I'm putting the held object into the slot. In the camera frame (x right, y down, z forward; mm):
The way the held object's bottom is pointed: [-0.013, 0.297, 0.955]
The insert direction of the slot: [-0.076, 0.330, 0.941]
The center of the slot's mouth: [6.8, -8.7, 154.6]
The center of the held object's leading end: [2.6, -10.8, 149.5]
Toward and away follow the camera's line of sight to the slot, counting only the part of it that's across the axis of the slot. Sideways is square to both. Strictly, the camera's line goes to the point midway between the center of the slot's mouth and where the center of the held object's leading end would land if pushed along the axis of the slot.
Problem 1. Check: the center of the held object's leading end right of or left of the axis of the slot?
left

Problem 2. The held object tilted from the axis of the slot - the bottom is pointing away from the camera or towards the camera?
away

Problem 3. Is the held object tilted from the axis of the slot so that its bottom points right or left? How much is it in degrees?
3° right
